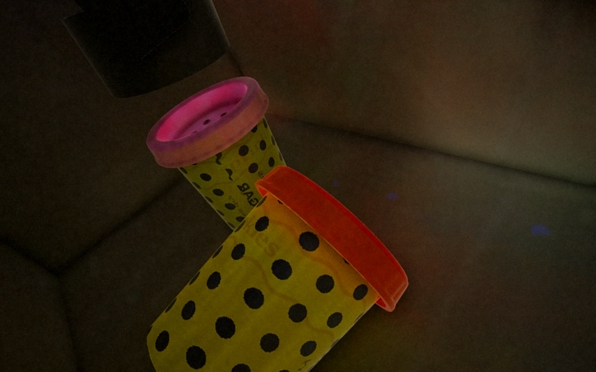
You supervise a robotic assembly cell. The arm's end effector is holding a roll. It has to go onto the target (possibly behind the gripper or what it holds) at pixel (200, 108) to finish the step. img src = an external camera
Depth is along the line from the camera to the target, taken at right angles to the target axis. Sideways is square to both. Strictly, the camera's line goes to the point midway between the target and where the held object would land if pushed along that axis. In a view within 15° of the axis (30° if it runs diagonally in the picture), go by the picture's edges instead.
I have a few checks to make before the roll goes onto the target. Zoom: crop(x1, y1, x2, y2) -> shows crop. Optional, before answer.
crop(80, 0, 300, 220)
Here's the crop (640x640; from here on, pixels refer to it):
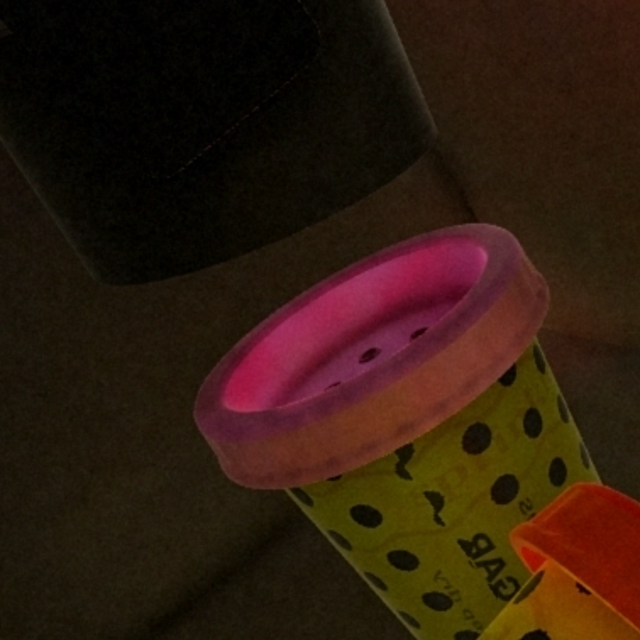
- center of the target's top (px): (351, 316)
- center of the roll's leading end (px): (269, 200)
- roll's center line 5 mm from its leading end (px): (248, 161)
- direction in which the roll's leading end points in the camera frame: [0.29, 0.76, 0.58]
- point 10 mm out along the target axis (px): (309, 251)
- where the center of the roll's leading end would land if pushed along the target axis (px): (346, 320)

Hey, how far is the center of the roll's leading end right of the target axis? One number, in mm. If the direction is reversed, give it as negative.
-1

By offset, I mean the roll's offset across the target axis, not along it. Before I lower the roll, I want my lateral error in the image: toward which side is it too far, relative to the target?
The left.

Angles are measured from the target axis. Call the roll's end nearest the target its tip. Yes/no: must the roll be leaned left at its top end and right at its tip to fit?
yes

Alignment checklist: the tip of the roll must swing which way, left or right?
right
